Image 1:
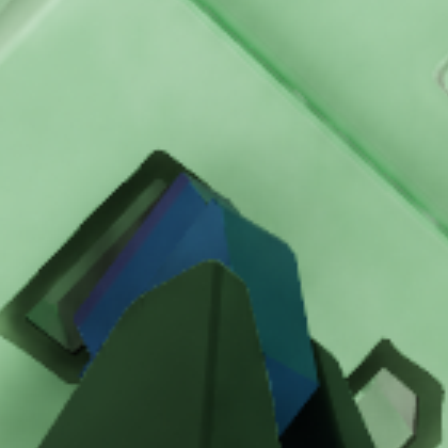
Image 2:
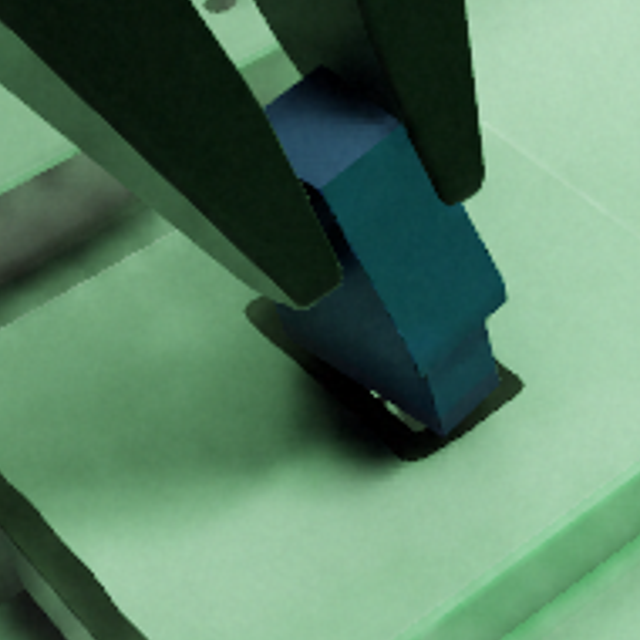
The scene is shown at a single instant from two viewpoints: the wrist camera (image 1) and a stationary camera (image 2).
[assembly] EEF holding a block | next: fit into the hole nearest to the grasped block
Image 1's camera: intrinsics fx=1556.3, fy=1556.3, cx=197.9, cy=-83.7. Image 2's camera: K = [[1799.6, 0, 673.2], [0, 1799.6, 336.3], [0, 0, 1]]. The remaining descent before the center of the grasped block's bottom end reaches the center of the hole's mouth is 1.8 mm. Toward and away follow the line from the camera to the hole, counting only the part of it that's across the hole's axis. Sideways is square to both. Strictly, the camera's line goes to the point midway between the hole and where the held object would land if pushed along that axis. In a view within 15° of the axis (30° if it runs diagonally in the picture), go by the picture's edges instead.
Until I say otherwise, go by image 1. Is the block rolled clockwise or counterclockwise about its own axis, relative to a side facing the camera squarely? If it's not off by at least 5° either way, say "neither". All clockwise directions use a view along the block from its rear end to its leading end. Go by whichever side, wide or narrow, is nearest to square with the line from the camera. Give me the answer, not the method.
counterclockwise
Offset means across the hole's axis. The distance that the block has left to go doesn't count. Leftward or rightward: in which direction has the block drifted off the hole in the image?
Rightward
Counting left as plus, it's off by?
-3.5 mm
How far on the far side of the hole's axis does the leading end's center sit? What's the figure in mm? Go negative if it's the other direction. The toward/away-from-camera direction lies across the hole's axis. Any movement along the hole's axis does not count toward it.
-0.1
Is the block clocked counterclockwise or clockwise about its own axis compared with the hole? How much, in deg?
8° counterclockwise
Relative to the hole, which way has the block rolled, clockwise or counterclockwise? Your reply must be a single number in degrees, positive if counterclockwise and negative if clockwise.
8
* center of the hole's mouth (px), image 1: (116, 268)
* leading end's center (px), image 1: (151, 258)
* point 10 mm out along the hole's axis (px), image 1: (141, 317)
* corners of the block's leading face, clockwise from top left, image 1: (181, 170), (230, 199), (122, 344), (71, 318)
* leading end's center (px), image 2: (391, 360)
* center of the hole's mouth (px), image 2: (381, 347)
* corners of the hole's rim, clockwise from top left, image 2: (278, 310), (350, 266), (490, 385), (416, 435)
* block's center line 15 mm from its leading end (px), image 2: (351, 231)
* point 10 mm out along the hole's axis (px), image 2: (362, 260)
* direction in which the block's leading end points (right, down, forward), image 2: [0.08, 0.65, 0.76]
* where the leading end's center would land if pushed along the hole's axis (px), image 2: (395, 375)
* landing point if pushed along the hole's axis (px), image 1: (146, 249)
